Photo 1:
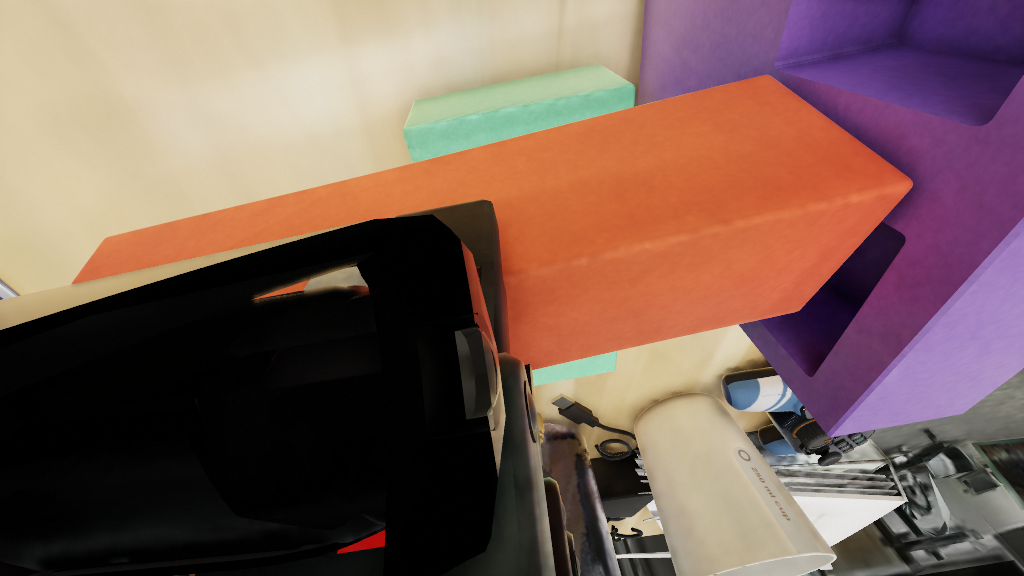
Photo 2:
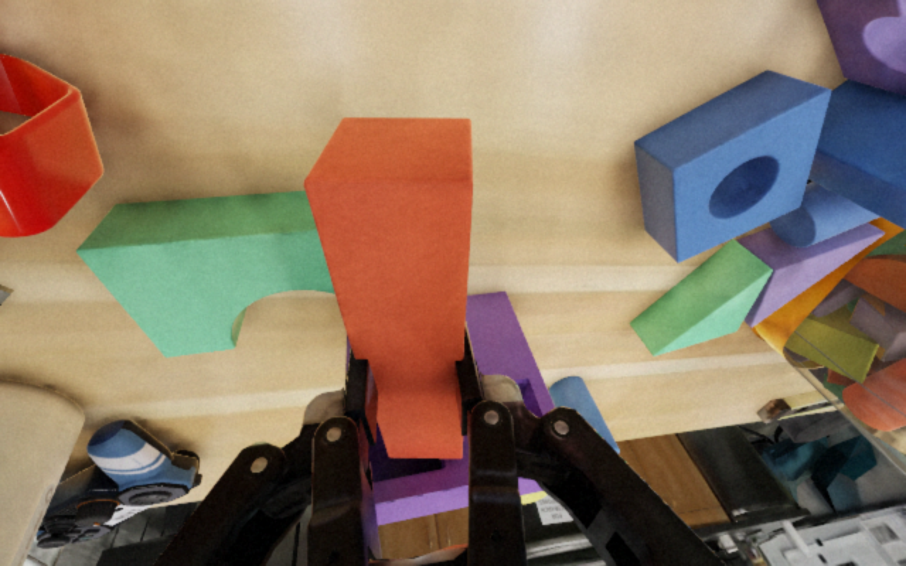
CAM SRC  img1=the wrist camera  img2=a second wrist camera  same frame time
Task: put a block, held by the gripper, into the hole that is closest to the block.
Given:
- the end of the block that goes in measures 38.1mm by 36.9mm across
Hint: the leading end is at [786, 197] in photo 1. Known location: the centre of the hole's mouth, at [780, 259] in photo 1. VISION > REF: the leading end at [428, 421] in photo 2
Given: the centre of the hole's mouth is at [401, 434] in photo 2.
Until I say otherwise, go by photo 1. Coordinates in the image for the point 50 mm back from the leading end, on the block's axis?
[563, 249]
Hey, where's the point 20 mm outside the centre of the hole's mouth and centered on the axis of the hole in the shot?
[696, 275]
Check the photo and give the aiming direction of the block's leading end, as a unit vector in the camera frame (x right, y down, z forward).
[0.97, -0.23, -0.03]
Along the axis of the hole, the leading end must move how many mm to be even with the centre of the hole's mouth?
1 mm
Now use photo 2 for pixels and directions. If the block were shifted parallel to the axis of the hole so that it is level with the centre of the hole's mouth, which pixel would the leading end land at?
[428, 422]
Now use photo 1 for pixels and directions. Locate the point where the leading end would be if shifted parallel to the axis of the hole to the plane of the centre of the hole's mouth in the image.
[790, 196]
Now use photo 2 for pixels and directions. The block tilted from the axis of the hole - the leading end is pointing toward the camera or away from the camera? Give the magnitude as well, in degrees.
Away, 1 deg
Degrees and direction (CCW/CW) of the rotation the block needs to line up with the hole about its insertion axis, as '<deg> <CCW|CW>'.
12 CCW
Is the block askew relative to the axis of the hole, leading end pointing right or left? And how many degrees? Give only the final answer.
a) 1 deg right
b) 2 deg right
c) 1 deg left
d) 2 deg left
b
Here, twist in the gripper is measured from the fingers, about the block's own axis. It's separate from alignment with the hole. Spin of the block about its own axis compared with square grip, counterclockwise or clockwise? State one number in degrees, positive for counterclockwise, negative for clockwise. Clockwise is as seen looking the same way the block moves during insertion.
-8
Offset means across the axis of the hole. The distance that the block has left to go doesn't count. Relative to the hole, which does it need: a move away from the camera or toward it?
toward
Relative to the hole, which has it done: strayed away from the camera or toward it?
away
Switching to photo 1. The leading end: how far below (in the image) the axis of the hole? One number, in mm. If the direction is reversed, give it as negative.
-14
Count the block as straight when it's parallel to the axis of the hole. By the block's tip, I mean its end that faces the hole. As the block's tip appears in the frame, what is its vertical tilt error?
Tip tilted up
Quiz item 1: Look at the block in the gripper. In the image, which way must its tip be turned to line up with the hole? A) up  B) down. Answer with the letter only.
B
